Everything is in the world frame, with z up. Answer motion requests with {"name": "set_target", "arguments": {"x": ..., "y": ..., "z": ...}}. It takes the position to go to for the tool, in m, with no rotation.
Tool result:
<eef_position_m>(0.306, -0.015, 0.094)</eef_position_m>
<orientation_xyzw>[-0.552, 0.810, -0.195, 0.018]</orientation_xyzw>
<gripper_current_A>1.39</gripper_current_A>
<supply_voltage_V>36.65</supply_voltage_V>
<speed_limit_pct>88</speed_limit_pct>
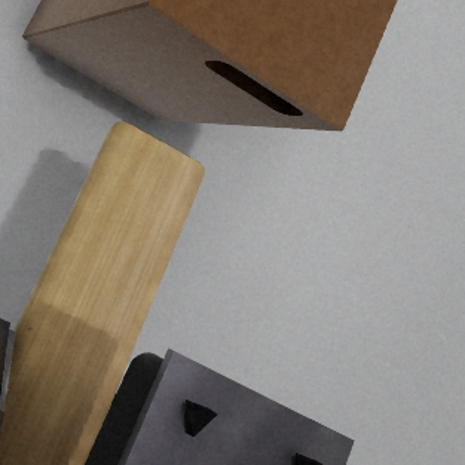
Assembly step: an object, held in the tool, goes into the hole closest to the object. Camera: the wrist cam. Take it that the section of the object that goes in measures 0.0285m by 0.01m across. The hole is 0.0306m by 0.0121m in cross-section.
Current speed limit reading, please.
88%
